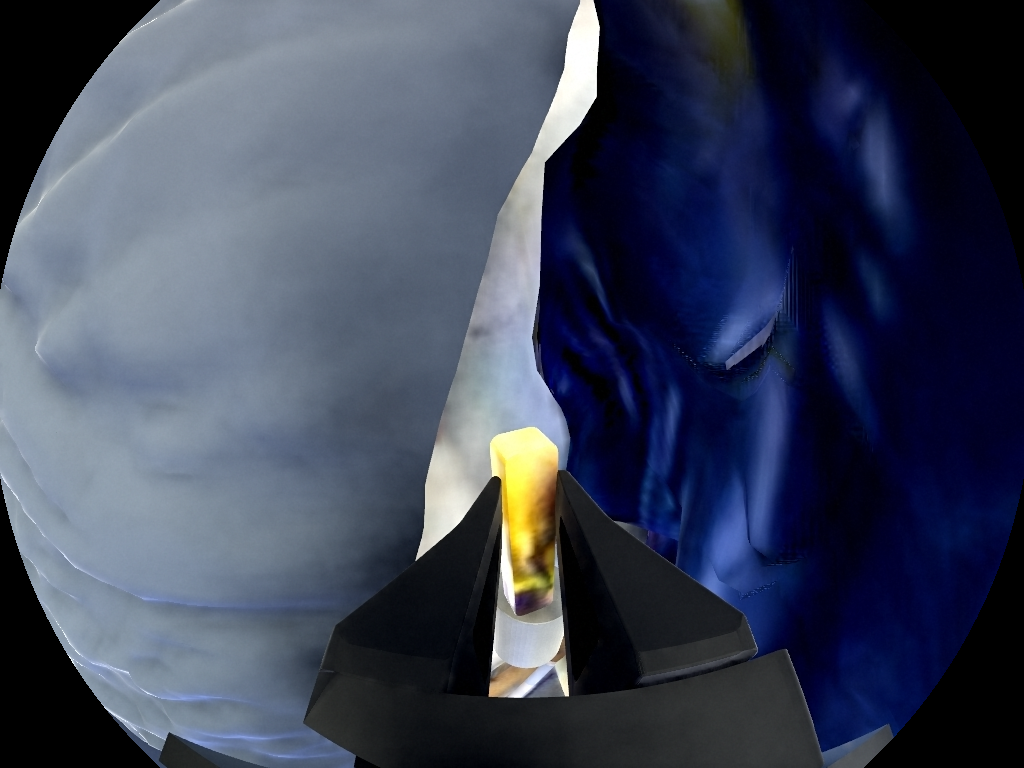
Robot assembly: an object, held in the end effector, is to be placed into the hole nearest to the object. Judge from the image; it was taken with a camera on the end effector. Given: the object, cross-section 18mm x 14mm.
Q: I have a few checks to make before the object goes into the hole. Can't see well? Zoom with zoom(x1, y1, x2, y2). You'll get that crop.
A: zoom(420, 510, 590, 680)
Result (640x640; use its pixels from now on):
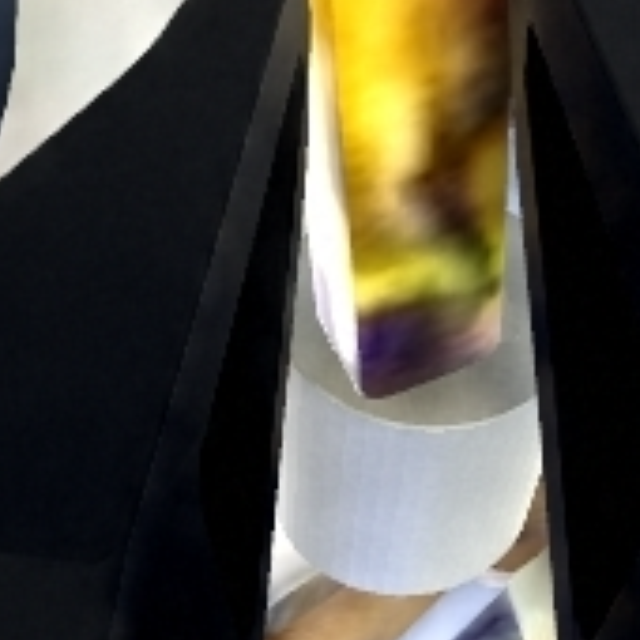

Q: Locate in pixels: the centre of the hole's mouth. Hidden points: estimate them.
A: (430, 301)

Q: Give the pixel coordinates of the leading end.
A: (408, 342)

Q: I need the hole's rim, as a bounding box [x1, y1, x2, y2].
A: [341, 245, 521, 360]

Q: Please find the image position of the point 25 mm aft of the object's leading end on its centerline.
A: (404, 215)

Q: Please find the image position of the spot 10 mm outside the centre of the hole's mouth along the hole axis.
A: (437, 254)

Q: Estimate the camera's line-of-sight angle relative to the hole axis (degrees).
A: 36.6

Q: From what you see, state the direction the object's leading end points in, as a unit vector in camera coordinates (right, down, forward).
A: [0.05, 0.93, 0.36]

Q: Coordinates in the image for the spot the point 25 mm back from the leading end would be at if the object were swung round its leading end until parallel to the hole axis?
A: (425, 214)

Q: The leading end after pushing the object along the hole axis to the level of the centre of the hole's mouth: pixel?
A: (404, 364)

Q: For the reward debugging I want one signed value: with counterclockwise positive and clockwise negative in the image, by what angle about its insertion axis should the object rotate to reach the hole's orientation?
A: -13.0°

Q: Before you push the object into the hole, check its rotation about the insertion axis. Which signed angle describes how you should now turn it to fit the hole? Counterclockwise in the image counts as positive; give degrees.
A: -13.0°

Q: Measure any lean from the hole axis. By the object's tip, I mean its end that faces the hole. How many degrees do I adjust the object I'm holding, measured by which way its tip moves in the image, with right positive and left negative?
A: -5.1°

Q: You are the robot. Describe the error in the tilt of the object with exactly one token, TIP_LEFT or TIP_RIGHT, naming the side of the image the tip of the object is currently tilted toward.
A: TIP_RIGHT

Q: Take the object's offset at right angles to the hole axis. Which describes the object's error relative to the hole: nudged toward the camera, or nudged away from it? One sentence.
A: It's nudged toward the camera.

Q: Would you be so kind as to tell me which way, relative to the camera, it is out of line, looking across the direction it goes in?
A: Toward the camera

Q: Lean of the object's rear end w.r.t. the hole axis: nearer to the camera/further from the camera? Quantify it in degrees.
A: 1.0° nearer

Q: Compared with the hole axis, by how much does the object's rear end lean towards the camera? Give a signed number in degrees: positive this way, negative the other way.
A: 1.0

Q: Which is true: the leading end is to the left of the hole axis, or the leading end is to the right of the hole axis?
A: left

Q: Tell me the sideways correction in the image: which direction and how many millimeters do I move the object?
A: Right, 1.9 mm

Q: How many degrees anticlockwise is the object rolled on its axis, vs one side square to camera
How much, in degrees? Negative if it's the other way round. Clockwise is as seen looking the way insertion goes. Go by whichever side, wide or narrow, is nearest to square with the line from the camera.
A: 23.1
